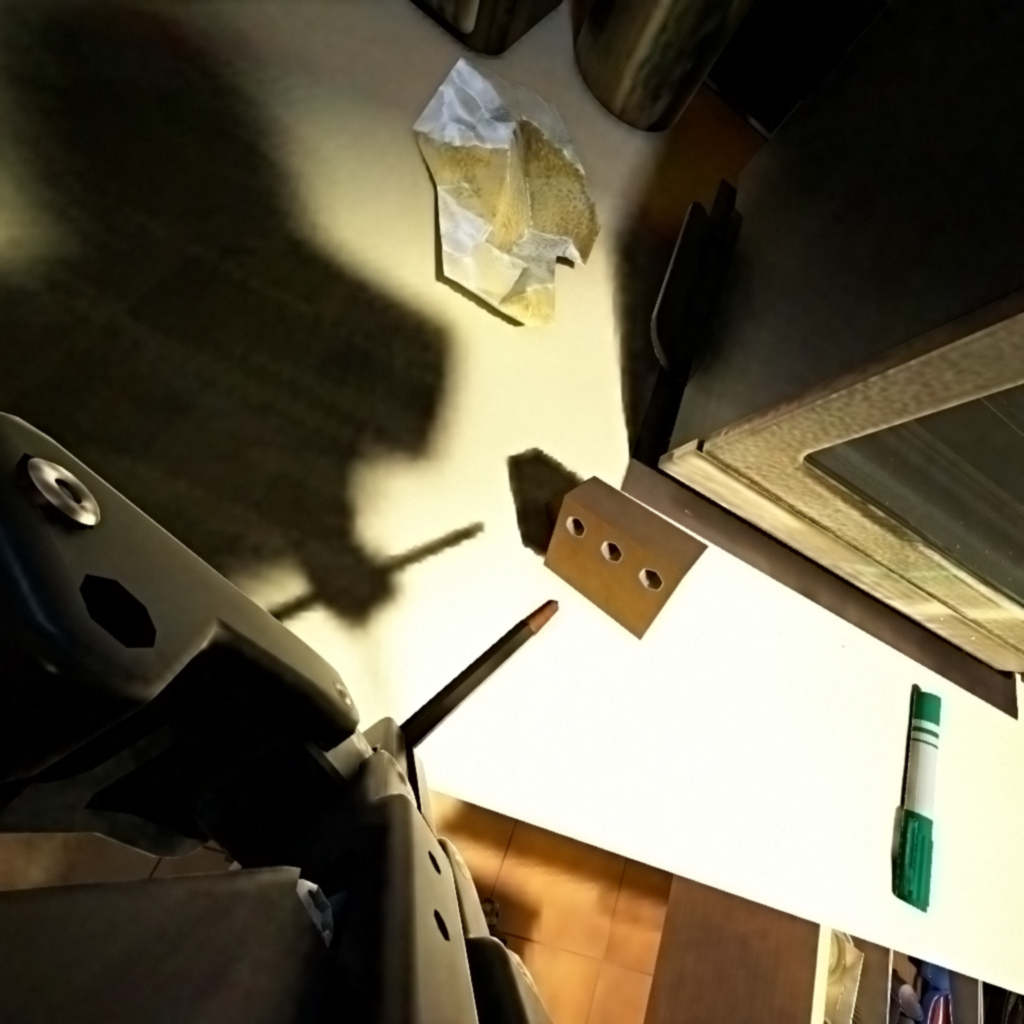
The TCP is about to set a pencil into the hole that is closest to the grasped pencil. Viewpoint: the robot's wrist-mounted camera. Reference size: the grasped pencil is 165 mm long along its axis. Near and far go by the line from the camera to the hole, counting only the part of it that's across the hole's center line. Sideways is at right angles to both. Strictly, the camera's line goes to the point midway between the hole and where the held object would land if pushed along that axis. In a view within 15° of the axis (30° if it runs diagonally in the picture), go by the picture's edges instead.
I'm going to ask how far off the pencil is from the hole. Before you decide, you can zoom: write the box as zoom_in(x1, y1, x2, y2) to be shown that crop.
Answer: zoom_in(480, 500, 650, 670)
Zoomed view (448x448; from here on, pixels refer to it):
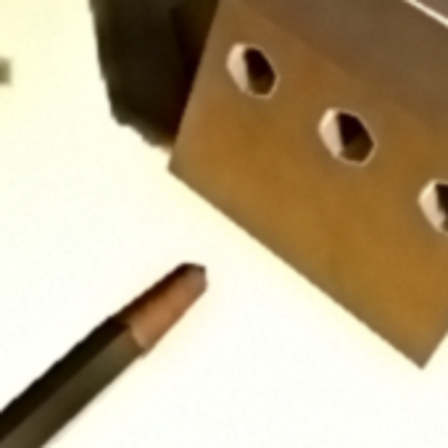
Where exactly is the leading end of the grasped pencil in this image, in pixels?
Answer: [206, 266]
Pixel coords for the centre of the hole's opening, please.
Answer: [346, 136]
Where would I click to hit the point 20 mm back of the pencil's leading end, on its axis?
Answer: [114, 349]
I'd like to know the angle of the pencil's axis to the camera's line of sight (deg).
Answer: 55
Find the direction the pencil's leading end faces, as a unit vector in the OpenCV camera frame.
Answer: [0.68, -0.42, 0.60]
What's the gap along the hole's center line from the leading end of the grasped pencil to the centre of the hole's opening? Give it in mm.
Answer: 35 mm
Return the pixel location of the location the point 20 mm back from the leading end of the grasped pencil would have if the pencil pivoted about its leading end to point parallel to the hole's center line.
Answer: [115, 349]
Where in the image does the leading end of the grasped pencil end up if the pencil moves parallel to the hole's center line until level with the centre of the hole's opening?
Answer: [333, 149]
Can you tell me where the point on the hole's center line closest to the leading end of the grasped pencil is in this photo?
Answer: [218, 253]
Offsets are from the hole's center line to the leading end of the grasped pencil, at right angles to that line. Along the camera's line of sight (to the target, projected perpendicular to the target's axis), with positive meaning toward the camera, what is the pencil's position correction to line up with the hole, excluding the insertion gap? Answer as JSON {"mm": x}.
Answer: {"mm": 4}
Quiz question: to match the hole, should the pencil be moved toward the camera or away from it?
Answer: Toward it
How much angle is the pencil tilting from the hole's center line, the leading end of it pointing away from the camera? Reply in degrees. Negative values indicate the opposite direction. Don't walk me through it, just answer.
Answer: -1
